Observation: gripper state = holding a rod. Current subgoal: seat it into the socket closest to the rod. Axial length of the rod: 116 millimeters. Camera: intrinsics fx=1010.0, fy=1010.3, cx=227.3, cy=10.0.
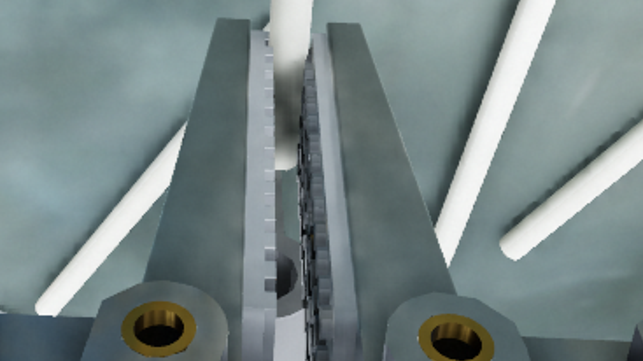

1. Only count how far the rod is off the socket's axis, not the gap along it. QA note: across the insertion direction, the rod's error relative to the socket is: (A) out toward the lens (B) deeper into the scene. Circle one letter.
A
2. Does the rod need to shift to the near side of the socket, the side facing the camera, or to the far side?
far
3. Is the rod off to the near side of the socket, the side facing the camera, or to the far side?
near
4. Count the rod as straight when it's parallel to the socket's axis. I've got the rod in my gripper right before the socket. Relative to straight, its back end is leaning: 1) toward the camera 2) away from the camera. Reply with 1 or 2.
2
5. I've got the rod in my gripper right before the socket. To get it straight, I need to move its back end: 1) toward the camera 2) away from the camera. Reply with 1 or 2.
1
